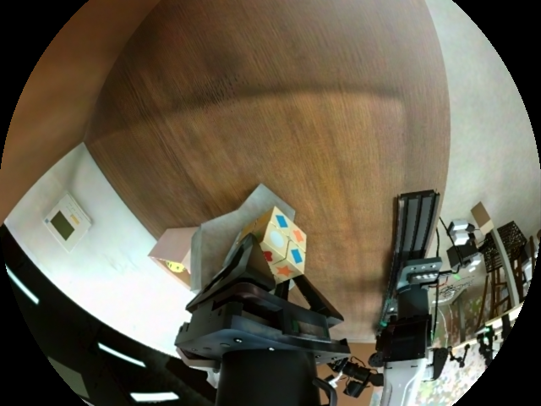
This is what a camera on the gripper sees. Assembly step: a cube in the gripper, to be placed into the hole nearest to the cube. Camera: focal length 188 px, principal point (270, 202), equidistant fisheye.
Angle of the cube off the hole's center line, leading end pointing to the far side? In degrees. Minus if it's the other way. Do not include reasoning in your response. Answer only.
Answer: -12

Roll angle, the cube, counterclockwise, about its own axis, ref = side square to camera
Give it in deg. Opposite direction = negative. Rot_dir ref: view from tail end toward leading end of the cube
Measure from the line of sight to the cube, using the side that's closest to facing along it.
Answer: +33

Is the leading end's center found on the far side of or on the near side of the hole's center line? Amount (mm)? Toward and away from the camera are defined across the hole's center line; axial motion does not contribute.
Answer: Near side, 3 mm

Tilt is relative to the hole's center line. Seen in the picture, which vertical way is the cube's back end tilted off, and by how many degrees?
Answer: Up, 2°
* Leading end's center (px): (253, 257)
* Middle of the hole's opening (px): (251, 258)
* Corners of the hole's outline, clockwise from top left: (242, 227), (276, 251), (262, 290), (221, 265)
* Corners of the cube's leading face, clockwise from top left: (243, 228), (274, 253), (265, 288), (227, 262)
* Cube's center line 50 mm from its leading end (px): (289, 238)
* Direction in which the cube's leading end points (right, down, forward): [-0.69, 0.52, 0.51]
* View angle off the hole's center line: 33°
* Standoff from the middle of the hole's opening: 8 mm
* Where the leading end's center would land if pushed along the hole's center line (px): (249, 259)
